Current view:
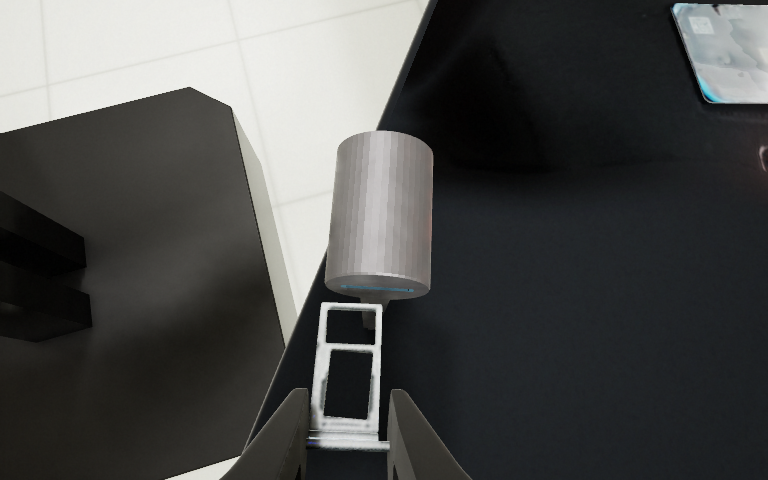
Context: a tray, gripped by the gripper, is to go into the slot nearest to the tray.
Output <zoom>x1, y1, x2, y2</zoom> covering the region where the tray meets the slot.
<zoom>260, 200, 540, 480</zoom>
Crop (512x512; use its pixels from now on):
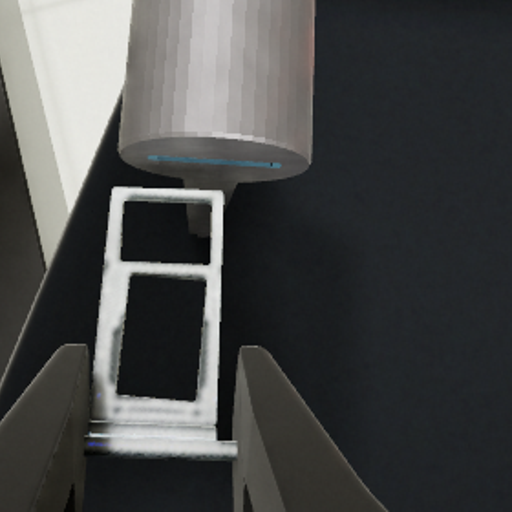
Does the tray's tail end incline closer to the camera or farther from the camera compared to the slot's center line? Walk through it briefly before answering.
If it were straight, the tray would be seen about 79° from end-on
It's seen about 71° from end-on
Its tail end leans 79 - 71 = 8° closer to the camera, so its leading end points farther from the camera
Answer: Closer
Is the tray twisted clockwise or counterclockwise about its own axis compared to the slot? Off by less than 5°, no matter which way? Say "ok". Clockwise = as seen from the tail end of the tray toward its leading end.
ok
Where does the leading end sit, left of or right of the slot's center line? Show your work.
Leading end at (168, 189), slot at (214, 161)
Gap along the axis ≈ 4.8 mm
Pushed straight in, it lands at (170, 153)
Its miss has a component of 44.1 px left
Scale that way ≈ 7.39 px/mm
Offset = 44.1 / 7.39 = 6.0 mm
Answer: Left
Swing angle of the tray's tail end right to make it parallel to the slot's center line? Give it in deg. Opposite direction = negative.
-1
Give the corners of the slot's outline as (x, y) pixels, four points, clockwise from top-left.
(156, 155), (272, 163), (271, 167), (156, 159)
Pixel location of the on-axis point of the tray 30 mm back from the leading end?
(154, 433)
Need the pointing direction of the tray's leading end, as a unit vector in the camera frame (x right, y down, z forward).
[0.02, -0.89, 0.45]
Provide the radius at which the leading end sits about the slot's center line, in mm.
6.7 mm
